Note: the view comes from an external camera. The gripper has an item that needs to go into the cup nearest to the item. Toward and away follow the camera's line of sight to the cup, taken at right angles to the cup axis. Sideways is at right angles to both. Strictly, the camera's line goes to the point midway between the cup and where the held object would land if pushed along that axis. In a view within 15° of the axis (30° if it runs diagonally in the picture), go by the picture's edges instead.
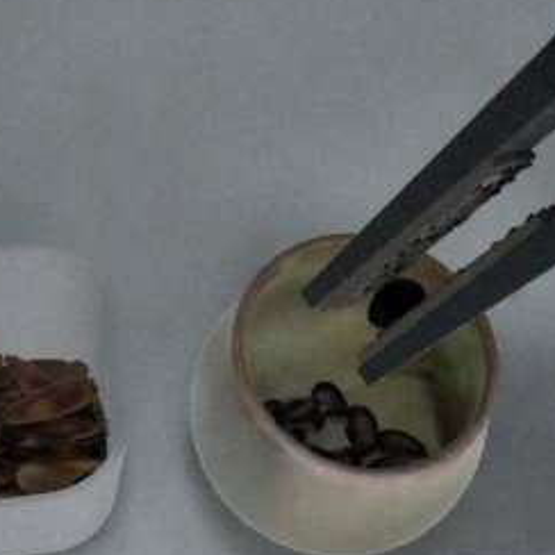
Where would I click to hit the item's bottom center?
(394, 306)

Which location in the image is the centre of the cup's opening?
(368, 347)

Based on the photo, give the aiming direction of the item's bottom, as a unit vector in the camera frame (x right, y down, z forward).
[-0.16, 0.38, 0.91]

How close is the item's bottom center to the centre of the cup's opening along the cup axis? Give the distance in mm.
25.7 mm

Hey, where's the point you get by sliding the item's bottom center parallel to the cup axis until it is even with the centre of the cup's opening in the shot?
(368, 356)

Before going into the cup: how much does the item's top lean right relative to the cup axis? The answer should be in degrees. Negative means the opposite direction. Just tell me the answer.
3

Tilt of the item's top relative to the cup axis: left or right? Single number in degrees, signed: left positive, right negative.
-3

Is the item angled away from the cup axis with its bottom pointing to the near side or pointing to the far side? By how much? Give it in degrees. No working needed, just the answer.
far side, 5°

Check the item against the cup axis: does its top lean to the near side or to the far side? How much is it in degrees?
near side, 5°
